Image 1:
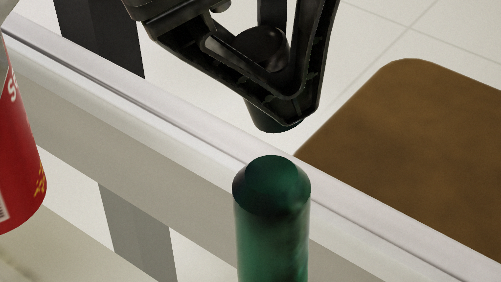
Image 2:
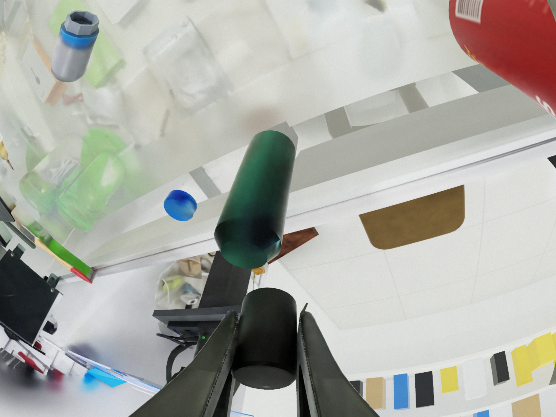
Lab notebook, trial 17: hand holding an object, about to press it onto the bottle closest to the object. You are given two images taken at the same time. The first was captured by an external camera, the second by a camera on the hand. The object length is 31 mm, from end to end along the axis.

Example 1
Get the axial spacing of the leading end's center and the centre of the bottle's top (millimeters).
16 mm
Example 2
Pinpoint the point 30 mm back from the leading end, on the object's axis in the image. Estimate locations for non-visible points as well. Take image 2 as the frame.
[263, 374]
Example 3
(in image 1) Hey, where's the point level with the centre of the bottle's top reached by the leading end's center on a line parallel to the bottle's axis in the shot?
[280, 143]
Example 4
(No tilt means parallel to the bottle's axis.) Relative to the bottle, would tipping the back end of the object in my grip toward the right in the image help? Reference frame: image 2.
No
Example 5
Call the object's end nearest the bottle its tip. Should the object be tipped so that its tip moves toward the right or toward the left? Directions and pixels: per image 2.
Its tip should move toward the right.
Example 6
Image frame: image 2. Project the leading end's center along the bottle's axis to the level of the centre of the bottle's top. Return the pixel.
[275, 272]
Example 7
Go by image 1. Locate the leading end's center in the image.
[280, 111]
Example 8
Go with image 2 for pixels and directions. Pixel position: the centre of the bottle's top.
[243, 255]
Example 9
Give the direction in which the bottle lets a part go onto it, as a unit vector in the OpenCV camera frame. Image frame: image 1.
[0.03, 0.71, 0.70]
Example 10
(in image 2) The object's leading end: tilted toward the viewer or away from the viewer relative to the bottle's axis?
away
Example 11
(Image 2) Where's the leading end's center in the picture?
[269, 305]
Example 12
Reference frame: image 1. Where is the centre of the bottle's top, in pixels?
[271, 174]
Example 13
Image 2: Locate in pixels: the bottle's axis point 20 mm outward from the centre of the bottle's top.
[232, 299]
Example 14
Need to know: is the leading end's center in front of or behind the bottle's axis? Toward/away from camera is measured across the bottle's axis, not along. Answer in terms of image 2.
behind
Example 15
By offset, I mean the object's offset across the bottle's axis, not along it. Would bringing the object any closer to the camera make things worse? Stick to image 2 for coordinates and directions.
No
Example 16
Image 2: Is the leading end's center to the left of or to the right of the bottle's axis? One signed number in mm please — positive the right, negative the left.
14
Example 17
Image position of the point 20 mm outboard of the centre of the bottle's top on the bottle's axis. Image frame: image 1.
[270, 133]
